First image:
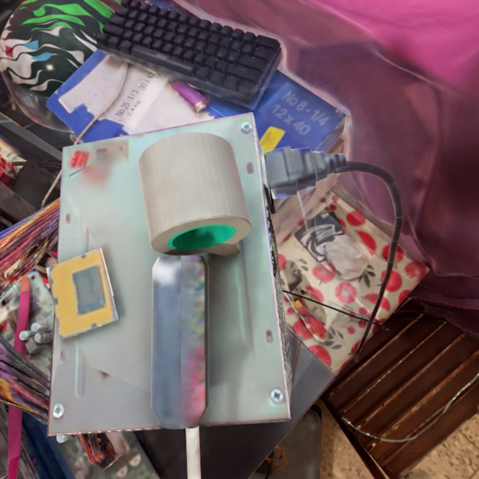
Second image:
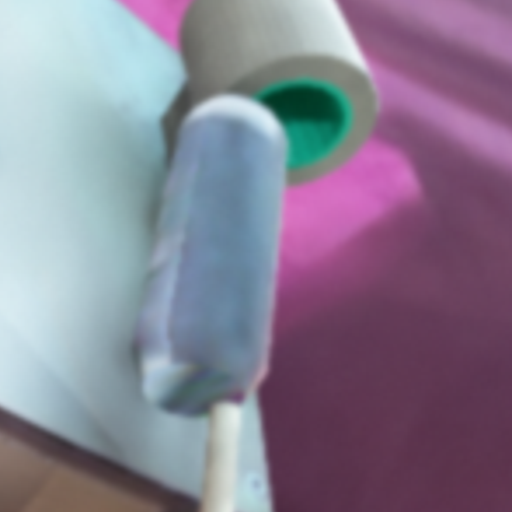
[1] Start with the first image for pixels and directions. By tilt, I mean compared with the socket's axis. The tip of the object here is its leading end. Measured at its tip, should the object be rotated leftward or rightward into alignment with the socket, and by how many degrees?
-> Leftward, 9.5°

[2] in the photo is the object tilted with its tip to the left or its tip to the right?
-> right

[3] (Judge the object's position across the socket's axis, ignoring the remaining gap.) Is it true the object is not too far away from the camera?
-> No

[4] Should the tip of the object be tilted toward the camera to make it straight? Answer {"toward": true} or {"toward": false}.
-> {"toward": false}

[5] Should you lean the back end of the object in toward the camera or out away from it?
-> toward

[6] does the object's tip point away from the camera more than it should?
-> no

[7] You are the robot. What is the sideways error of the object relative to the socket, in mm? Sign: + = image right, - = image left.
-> -9.2 mm
